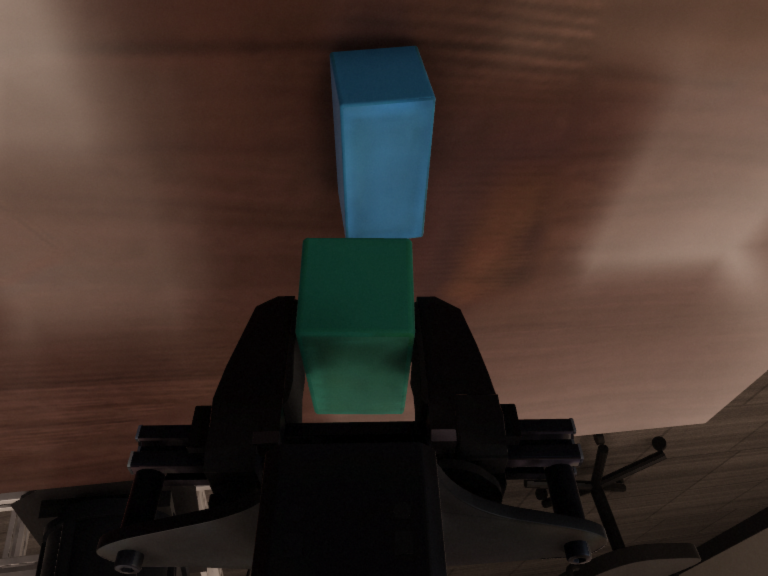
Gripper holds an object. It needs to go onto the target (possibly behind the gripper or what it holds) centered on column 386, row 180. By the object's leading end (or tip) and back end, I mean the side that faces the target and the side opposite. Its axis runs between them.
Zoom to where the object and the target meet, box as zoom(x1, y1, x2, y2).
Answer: zoom(30, 10, 490, 470)
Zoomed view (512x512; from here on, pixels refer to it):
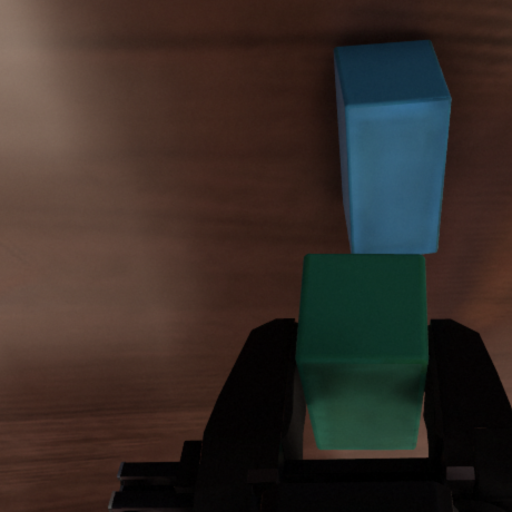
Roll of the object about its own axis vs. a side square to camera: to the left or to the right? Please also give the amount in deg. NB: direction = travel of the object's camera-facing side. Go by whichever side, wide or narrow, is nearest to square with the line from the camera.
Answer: 1.4° left
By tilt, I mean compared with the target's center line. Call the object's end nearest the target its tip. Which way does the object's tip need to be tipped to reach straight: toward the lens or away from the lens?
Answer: Away from the lens, by 6.7°.
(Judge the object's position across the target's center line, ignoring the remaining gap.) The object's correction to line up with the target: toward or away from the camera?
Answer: Toward
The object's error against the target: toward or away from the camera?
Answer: Away
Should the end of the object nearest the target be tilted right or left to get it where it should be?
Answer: left
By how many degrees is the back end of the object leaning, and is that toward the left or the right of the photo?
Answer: 9.9°, toward the left.
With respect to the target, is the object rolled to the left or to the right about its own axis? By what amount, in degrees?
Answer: 0.5° left
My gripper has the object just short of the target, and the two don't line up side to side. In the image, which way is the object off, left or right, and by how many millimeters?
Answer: Left, 16 mm
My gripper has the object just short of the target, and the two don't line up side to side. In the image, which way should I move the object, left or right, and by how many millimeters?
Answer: Right, 16 mm
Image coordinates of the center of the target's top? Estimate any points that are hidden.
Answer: x=397, y=189
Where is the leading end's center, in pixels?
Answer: x=366, y=315
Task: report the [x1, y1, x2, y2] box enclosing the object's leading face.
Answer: [302, 251, 425, 363]
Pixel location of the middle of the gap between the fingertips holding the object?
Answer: x=364, y=339
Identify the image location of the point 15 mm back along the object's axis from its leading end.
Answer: x=365, y=364
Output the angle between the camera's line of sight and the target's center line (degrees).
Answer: 42.9
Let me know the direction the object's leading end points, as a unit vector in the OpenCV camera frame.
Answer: [-0.01, -0.86, 0.50]
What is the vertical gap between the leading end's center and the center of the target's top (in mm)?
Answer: 35
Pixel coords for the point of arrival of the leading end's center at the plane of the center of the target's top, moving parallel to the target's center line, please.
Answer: x=350, y=226
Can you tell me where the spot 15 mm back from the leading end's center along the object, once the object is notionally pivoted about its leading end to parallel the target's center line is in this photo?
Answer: x=374, y=359
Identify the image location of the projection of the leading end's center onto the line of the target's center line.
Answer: x=419, y=278
